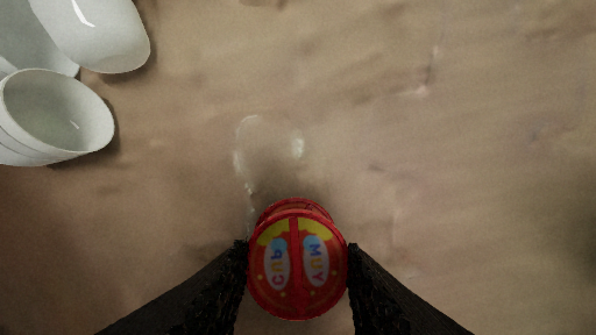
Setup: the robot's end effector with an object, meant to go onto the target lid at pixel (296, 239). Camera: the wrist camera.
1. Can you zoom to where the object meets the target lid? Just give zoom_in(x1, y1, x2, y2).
zoom_in(210, 165, 380, 335)
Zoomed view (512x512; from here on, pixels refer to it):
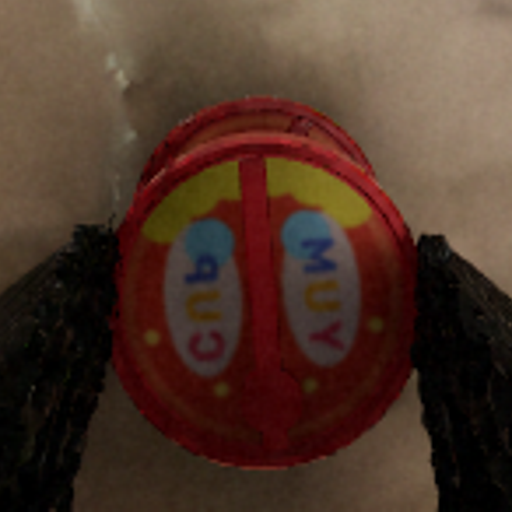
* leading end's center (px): [263, 286]
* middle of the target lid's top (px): [260, 223]
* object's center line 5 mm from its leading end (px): [263, 299]
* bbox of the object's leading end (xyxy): [109, 131, 417, 444]
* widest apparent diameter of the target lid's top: 253 px
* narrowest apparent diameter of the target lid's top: 247 px
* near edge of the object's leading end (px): [265, 131]
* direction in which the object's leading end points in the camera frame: [0.00, 0.04, 1.00]
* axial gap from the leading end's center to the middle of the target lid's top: 23.0 mm
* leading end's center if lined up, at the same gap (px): [259, 270]
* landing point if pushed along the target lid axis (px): [263, 236]
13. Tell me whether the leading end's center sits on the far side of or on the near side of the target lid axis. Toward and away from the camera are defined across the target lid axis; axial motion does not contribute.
far side
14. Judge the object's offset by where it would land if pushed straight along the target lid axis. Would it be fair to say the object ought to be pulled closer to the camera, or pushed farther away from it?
pulled
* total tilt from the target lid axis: 1 degree
